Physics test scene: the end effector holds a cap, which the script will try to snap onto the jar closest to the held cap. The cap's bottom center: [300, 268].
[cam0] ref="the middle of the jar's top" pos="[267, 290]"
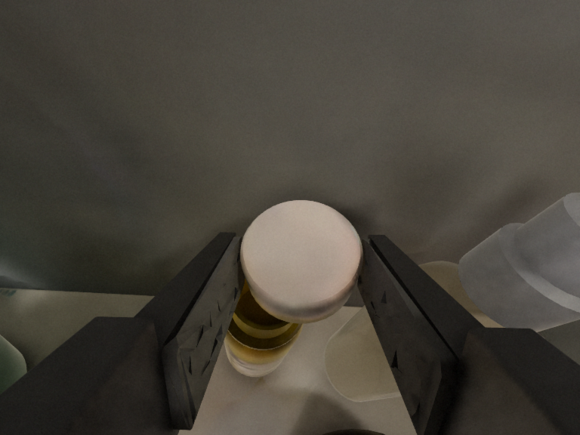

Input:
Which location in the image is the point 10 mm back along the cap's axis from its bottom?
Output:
[301, 252]

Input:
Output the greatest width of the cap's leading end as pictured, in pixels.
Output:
108

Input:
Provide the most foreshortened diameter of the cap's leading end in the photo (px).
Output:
100

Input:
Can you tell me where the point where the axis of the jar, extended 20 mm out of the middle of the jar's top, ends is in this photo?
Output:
[273, 262]

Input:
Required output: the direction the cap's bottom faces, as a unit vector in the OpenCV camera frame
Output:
[0.02, 0.59, 0.81]

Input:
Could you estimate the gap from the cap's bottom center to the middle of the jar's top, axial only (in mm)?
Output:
18.7

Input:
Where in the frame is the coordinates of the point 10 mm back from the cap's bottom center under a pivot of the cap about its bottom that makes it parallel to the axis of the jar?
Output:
[307, 250]

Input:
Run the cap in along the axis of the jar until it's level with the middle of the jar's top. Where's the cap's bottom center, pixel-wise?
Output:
[290, 293]

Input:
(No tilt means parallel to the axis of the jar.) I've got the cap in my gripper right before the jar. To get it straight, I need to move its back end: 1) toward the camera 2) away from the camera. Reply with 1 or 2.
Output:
2

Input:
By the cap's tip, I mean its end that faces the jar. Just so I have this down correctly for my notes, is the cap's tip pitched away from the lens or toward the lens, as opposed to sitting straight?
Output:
Away

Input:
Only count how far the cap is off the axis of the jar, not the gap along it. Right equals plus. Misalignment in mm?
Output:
8.1 mm

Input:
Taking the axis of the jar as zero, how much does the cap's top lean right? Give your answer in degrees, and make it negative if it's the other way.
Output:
-8.8

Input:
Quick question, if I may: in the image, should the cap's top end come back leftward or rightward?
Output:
It should come back 8.8° rightward.

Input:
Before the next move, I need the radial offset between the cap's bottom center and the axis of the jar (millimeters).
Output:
8.2
